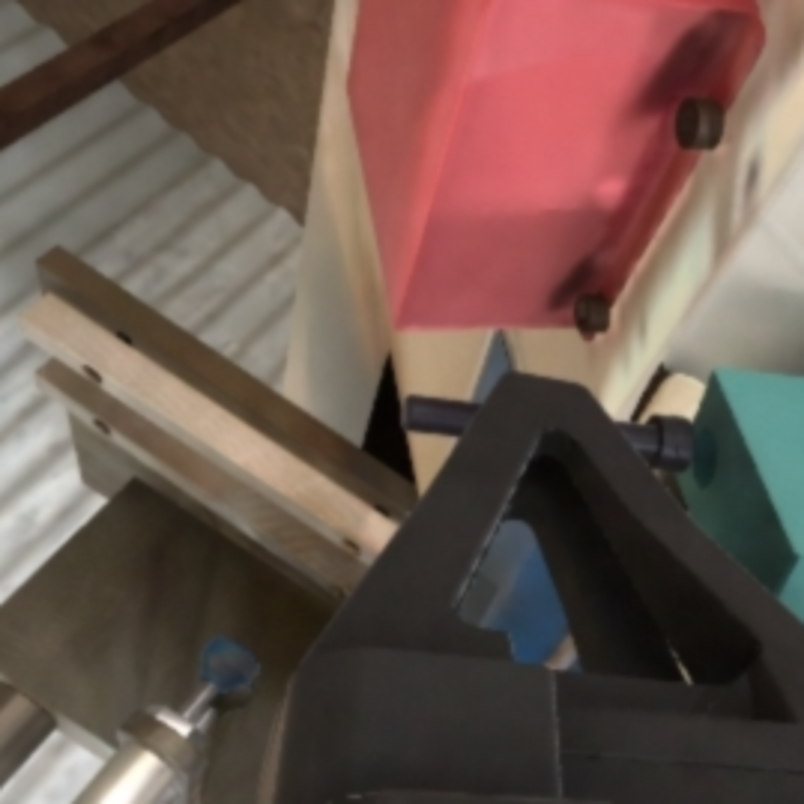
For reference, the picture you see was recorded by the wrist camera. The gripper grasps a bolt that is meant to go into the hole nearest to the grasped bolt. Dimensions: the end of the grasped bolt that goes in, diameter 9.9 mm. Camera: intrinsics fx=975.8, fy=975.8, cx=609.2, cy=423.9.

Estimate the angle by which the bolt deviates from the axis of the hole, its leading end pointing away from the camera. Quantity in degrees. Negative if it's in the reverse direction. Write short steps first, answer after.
If it were straight, the bolt would be seen about 68° from end-on
It's seen about 64° from end-on
Its back end leans 68 - 64 = 4° closer to the camera, so its leading end points farther from the camera
Answer: 4

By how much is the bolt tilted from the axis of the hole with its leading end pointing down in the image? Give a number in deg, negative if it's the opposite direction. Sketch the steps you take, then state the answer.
Leading end at (683, 445)
30 mm back along its center line: (516, 425)
If it were straight, that would be at (513, 430)
The difference has a component of 5.3 px up in the image
At about 6.14 px/mm, that's 5.3 / 6.14 = 0.9 mm
Its back end leans asin(0.9 / 30) = 2° that way, so its leading end points down in the image
Answer: 2

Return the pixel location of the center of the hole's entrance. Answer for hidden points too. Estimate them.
(704, 458)

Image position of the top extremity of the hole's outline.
(706, 427)

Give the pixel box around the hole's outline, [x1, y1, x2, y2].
[692, 427, 717, 489]

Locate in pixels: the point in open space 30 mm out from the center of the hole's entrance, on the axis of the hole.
(535, 444)

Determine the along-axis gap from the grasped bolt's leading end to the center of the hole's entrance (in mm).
3.7

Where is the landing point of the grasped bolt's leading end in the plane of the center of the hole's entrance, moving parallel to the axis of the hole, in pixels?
(703, 447)

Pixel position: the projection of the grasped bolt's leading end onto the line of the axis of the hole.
(684, 457)
